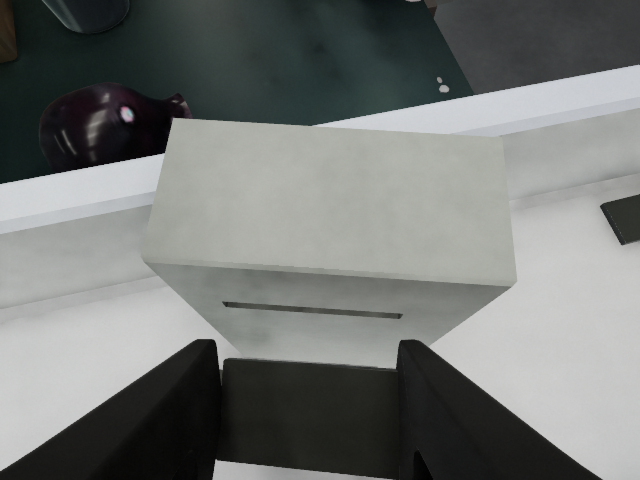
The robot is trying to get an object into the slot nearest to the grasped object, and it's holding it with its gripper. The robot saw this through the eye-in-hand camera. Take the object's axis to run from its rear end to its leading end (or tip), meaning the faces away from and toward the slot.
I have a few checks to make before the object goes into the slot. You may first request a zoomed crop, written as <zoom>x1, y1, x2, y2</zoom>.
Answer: <zoom>190, 120, 550, 480</zoom>
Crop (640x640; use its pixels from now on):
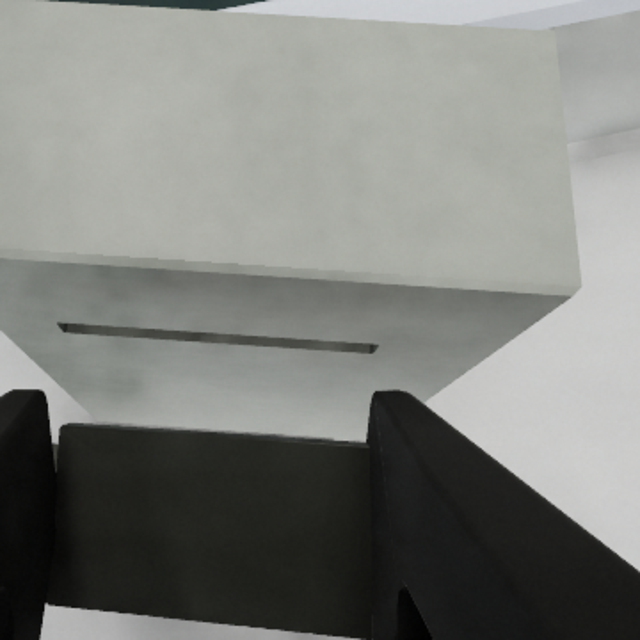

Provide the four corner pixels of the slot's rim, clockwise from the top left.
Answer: (55, 322), (380, 344), (373, 353), (63, 332)

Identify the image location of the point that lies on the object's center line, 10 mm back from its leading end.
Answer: (209, 553)

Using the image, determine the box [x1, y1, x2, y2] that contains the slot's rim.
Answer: [55, 322, 380, 353]

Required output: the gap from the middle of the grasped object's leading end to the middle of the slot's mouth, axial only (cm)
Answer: 0.85

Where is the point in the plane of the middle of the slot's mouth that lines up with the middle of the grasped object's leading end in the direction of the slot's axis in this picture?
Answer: (222, 338)

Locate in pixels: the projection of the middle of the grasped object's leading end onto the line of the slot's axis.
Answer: (210, 433)

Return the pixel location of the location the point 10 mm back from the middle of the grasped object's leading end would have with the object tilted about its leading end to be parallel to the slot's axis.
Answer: (206, 557)

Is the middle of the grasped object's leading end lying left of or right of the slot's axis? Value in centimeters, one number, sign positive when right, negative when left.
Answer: 0.05

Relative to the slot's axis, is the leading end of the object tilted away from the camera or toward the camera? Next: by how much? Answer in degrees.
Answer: 13 degrees toward

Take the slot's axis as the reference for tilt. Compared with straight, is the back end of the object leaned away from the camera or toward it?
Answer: Away from the camera

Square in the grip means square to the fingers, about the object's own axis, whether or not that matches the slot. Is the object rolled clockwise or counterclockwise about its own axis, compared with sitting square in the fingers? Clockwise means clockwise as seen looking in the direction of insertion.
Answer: Counterclockwise

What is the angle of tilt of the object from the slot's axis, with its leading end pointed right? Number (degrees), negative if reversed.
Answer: -2

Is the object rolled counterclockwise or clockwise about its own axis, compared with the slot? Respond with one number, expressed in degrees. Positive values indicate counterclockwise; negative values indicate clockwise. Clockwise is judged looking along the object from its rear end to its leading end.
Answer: 9
